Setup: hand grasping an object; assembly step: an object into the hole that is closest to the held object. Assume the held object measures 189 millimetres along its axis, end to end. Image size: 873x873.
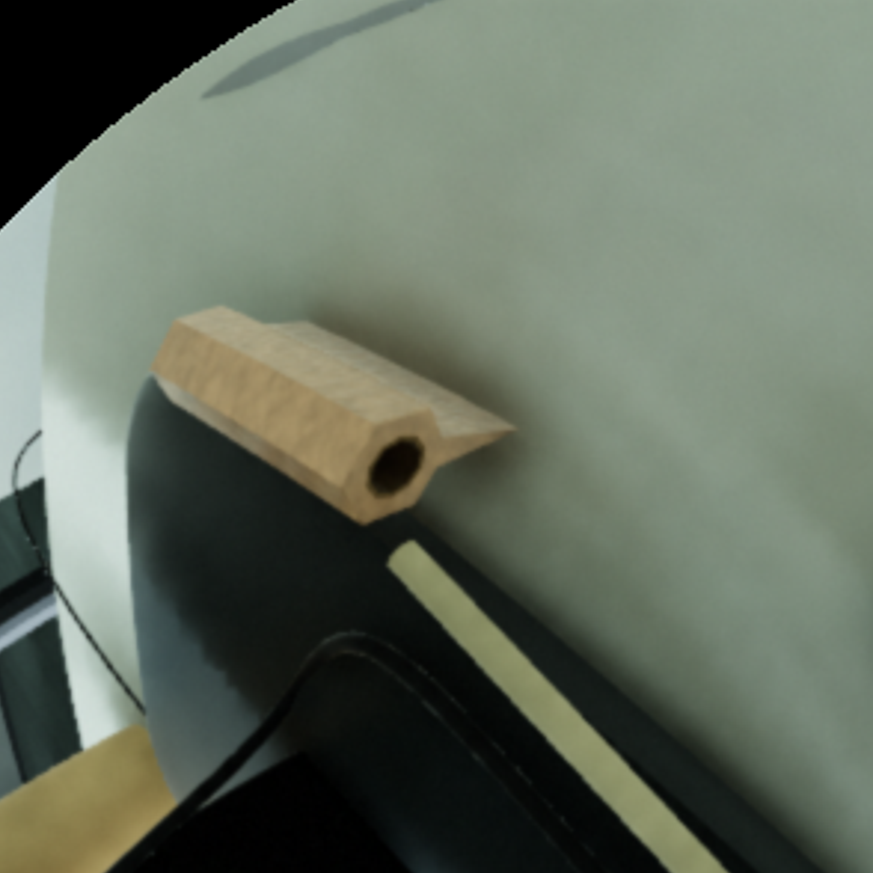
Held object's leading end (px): (402, 554)
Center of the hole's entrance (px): (396, 467)
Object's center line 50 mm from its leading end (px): (668, 839)
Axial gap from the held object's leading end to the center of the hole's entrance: 11.4 mm
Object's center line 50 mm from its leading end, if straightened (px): (706, 776)
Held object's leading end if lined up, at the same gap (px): (449, 500)
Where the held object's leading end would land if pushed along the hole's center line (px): (351, 519)
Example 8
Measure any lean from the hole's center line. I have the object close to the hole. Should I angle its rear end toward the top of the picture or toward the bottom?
Top
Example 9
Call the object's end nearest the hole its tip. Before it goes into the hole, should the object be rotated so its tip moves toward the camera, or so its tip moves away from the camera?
It should be rotated so its tip moves away from the camera.
